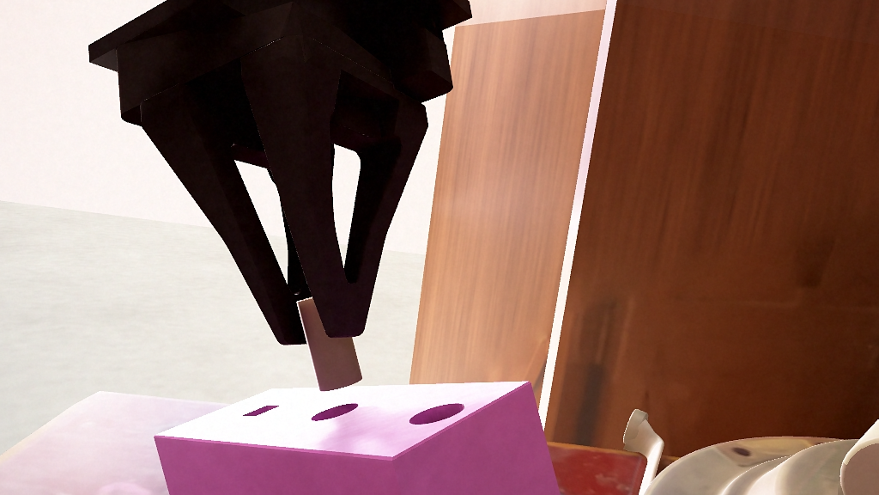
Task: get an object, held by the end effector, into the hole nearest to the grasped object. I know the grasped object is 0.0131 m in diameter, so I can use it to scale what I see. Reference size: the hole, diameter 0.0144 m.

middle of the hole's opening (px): (334,411)
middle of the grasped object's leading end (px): (341,384)
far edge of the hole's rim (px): (333,407)
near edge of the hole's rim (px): (336,417)
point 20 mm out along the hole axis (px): (317,346)
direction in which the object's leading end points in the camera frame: [0.25, 0.97, 0.00]
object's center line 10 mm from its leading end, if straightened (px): (332,352)
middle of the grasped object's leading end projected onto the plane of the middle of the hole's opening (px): (347,409)
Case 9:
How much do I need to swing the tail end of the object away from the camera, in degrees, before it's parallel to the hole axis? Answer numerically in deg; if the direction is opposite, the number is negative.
-1
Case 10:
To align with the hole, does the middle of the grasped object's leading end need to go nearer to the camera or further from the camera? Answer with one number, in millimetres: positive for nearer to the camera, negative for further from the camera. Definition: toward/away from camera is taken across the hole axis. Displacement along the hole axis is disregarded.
-1.4
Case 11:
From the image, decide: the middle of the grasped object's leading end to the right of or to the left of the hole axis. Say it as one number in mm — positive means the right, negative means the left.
3.8
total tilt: 1 deg
